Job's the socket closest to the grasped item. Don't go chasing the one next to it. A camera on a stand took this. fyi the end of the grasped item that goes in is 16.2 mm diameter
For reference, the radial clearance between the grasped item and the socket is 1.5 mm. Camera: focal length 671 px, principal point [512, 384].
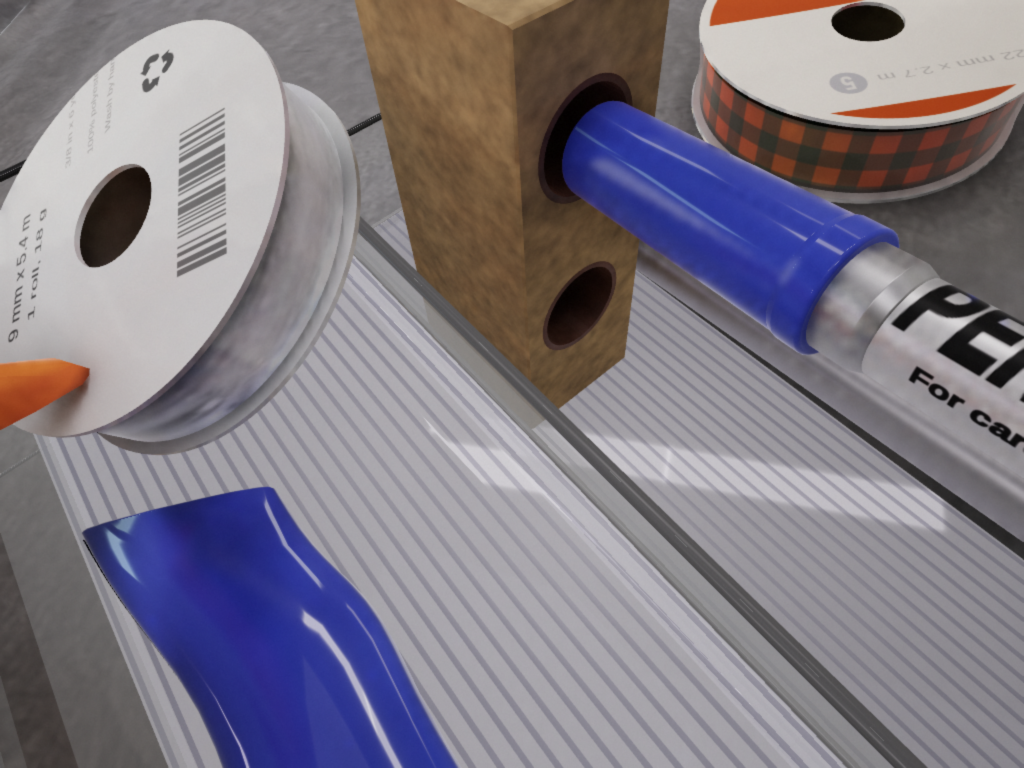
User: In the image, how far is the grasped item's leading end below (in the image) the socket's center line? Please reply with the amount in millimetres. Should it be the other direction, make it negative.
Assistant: 0.1
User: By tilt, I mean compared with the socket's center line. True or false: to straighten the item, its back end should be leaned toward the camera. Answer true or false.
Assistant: false
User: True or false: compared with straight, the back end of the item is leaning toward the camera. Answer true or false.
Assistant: true
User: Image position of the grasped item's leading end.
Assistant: [599, 149]
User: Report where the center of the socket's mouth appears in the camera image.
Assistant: [586, 141]
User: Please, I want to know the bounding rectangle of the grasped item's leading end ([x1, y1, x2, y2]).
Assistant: [559, 99, 636, 195]
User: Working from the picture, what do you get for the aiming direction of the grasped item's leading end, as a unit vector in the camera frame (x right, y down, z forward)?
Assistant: [-0.55, -0.58, 0.60]
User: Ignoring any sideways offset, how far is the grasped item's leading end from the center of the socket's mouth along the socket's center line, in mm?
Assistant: 3.0 mm
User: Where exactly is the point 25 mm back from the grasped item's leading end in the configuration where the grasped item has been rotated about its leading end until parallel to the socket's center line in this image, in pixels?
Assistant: [725, 221]
